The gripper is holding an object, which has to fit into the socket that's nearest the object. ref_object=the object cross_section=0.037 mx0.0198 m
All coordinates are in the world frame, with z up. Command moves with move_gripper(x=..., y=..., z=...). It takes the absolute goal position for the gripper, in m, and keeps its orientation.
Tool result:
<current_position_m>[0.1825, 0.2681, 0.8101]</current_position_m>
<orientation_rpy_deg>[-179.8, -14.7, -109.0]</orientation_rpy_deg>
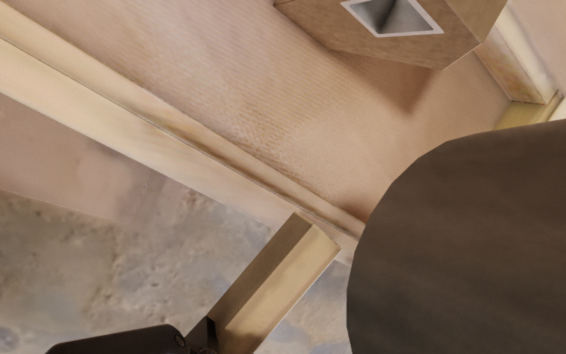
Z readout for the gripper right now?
0.8101 m
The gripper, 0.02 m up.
move_gripper(x=0.1825, y=0.2681, z=0.8301)
